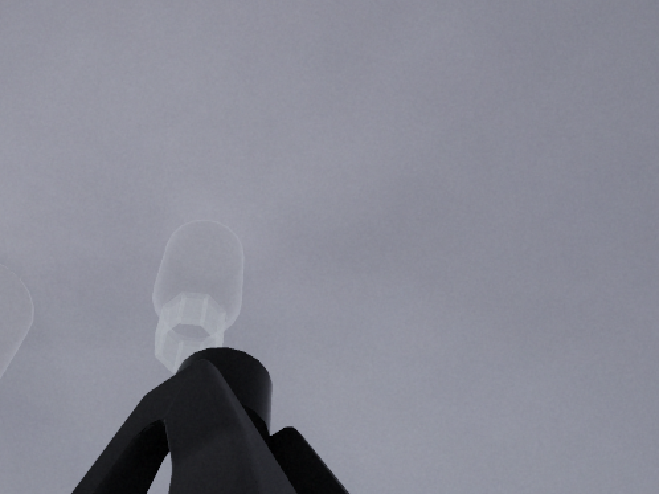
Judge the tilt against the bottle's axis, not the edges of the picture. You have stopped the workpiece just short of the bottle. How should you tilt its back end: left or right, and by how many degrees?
Right, 2°
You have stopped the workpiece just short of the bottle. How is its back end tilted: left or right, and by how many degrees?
Left, 2°
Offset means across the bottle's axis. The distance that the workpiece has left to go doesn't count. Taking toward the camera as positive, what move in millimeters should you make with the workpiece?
2.8 mm
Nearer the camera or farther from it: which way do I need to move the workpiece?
Nearer the camera.
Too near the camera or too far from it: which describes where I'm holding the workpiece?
Too far from it.
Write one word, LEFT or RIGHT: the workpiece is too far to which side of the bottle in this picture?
RIGHT
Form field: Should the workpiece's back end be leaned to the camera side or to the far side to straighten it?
The back end should be leaned 5° to the camera side.
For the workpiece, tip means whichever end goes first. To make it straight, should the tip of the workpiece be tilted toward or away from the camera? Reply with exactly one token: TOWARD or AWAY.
AWAY
